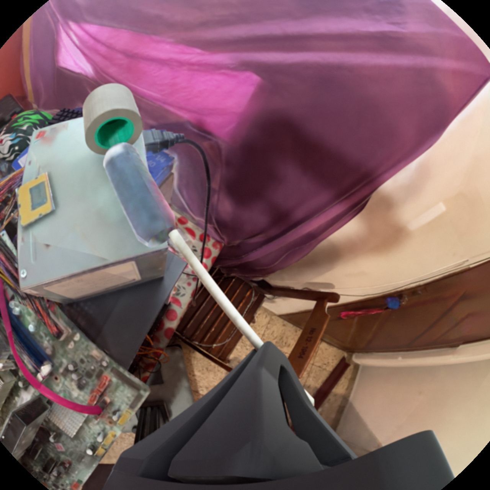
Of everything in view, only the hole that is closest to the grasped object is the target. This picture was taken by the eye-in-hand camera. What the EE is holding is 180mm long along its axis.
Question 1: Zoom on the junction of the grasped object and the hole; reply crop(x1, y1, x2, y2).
crop(30, 50, 220, 240)
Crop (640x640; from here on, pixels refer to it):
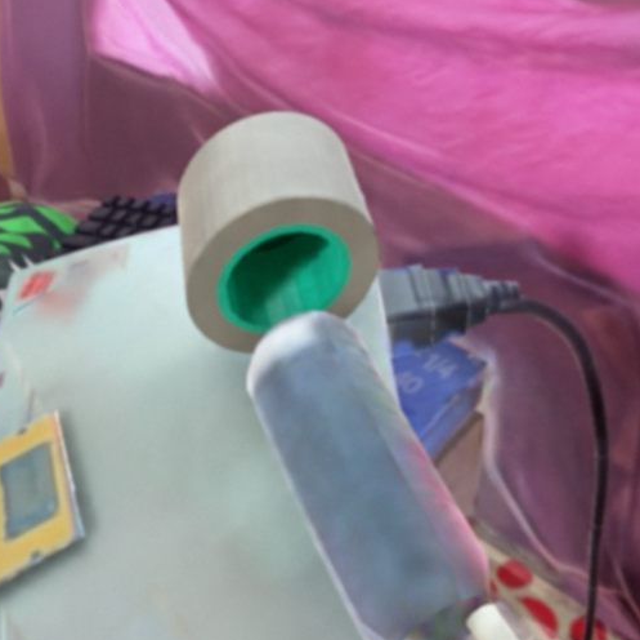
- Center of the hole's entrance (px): (284, 280)
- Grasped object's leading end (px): (296, 348)
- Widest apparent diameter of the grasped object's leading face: 102 px
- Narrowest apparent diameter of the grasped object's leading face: 67 px
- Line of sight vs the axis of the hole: 40 deg
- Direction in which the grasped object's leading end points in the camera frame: [-0.59, -0.80, 0.11]
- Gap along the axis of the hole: 13.9 mm
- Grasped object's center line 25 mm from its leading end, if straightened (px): (326, 450)
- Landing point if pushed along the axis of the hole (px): (284, 300)

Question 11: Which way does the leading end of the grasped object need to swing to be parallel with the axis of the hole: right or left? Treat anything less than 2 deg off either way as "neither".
Right

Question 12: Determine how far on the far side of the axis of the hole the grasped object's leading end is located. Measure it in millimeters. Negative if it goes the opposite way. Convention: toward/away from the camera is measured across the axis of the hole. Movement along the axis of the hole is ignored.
4.9

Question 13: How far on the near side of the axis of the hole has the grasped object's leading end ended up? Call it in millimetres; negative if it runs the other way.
-4.9
